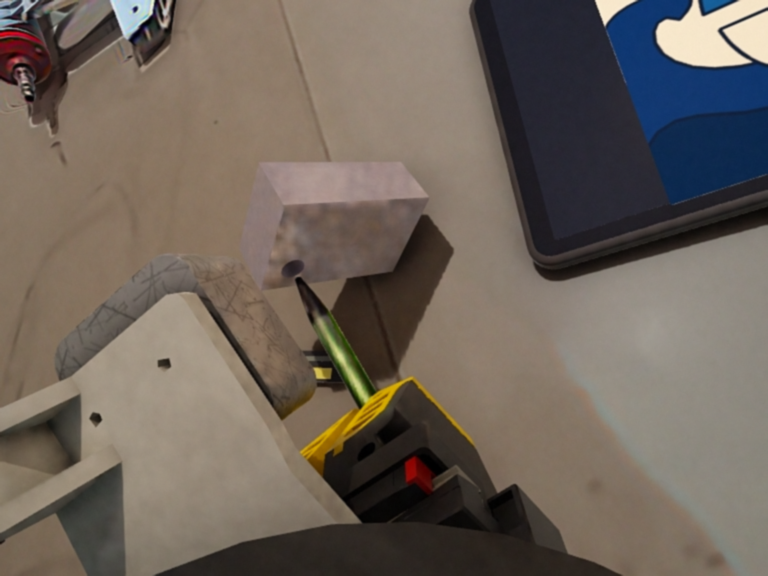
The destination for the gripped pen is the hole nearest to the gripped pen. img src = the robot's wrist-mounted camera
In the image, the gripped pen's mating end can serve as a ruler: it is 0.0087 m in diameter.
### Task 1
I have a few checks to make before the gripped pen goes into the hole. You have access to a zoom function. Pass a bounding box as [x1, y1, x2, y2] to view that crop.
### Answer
[260, 250, 360, 350]
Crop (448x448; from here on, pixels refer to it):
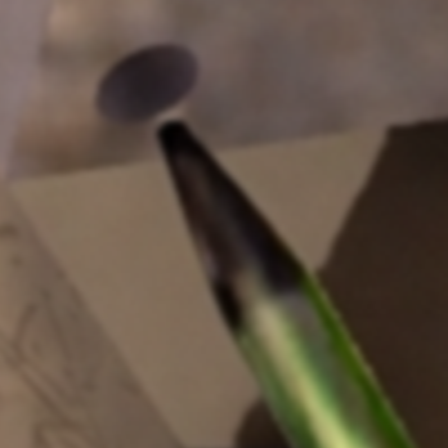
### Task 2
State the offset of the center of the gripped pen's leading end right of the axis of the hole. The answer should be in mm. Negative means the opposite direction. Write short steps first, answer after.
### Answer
Leading end at [164, 120], hole at [147, 84]
Gap along the axis ≈ 4.7 mm
Pushed straight in, it lands at [146, 86]
Its miss has a component of 2.1 px left
Scale that way ≈ 10.31 px/mm
Offset = 2.1 / 10.31 = 0.2 mm
So: -0.2
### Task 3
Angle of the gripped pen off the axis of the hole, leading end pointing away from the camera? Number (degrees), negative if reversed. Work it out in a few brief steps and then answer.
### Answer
If it were straight, the gripped pen would be seen about 54° from end-on
It's seen about 66° from end-on
Its rear end leans 66 - 54 = 12° away from the camera, so its leading end points toward the camera
So: -12
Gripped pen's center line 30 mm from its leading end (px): [313, 376]
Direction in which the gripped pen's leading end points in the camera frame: [-0.51, -0.80, 0.31]
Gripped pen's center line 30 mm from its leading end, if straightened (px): [293, 355]
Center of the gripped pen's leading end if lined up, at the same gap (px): [166, 118]
